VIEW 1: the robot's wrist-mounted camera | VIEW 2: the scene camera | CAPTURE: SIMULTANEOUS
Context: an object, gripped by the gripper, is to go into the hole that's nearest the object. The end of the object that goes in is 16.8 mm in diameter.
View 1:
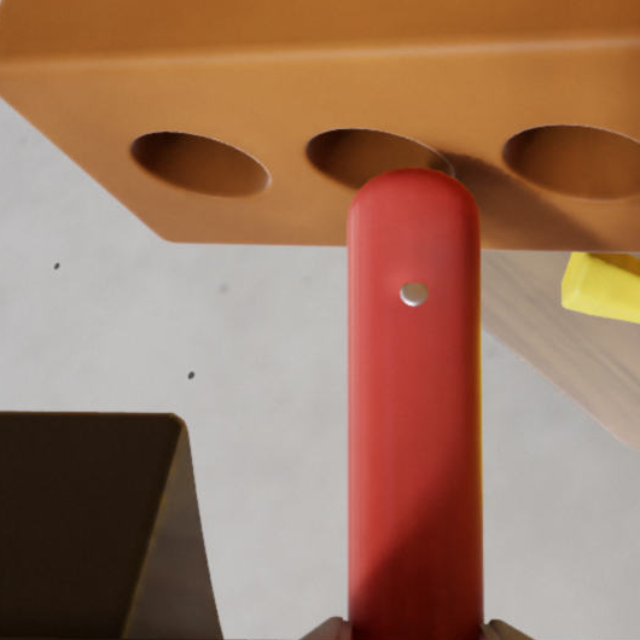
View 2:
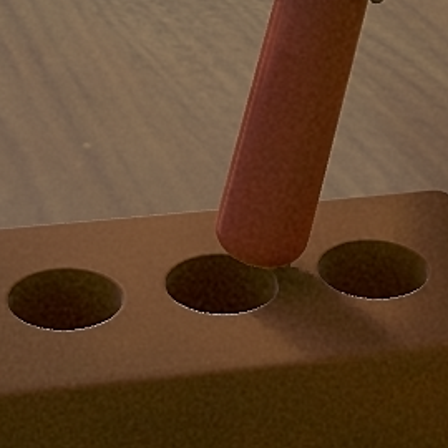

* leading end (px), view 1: (413, 178)
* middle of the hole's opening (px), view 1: (379, 166)
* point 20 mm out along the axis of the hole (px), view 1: (350, 305)
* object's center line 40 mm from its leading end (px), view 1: (414, 490)
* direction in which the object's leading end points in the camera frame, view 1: [0.00, -0.88, 0.48]
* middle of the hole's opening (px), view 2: (221, 283)
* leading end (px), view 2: (255, 256)
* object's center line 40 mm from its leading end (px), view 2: (305, 63)
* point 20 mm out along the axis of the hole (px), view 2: (225, 186)
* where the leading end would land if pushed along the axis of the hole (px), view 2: (254, 272)
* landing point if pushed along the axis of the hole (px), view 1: (417, 155)
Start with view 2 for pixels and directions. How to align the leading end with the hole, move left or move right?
left
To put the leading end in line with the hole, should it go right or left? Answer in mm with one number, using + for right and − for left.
-6
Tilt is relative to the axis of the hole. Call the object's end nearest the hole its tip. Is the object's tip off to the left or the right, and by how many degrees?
The left, 10°
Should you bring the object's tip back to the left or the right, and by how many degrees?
The right, 10°
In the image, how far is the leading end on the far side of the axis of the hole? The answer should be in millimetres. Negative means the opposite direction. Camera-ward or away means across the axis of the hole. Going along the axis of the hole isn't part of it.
4
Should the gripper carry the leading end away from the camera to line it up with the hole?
no
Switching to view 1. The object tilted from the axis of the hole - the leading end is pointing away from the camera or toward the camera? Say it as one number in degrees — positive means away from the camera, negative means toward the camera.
1
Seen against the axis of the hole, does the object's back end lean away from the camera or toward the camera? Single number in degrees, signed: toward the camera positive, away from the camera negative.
1
